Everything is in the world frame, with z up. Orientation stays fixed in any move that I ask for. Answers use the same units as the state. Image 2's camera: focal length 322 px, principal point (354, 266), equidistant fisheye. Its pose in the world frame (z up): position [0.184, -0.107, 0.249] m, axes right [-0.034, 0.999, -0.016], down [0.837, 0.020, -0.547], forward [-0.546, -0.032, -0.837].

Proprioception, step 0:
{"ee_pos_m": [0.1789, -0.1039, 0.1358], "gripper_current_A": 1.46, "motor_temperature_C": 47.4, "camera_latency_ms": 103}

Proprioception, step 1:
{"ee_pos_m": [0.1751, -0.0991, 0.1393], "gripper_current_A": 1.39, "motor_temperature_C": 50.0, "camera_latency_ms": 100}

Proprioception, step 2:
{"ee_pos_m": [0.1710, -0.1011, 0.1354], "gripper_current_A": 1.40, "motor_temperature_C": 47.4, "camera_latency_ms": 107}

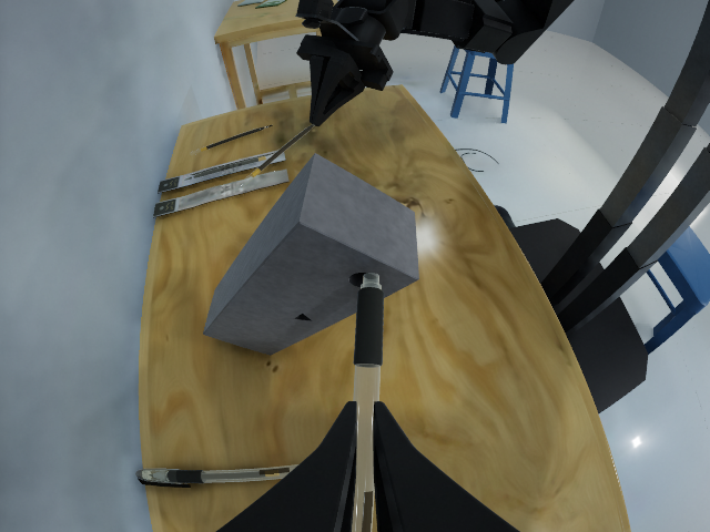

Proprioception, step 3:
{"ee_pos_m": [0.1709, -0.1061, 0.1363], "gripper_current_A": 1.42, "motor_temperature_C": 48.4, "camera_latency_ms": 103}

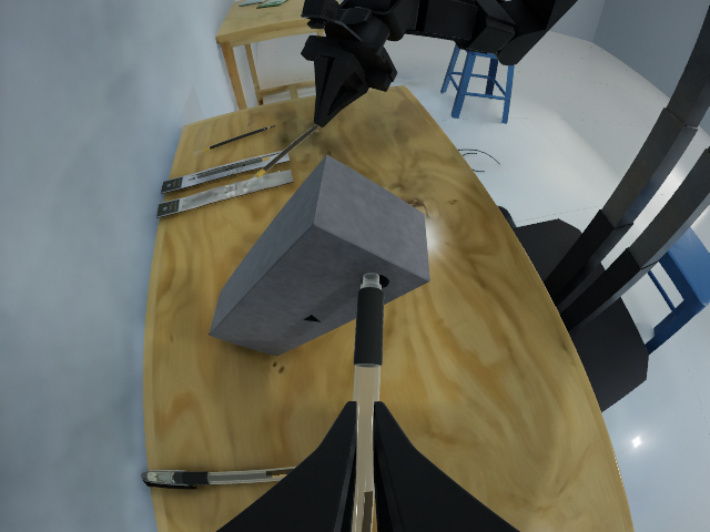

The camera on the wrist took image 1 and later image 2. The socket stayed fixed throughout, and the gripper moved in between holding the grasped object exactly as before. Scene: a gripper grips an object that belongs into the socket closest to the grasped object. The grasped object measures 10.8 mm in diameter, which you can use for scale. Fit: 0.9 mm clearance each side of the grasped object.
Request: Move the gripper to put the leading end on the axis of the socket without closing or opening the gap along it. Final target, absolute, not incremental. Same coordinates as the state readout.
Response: [0.1709, -0.1044, 0.1289]

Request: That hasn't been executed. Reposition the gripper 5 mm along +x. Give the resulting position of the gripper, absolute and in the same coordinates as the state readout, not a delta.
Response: [0.1759, -0.1061, 0.1363]
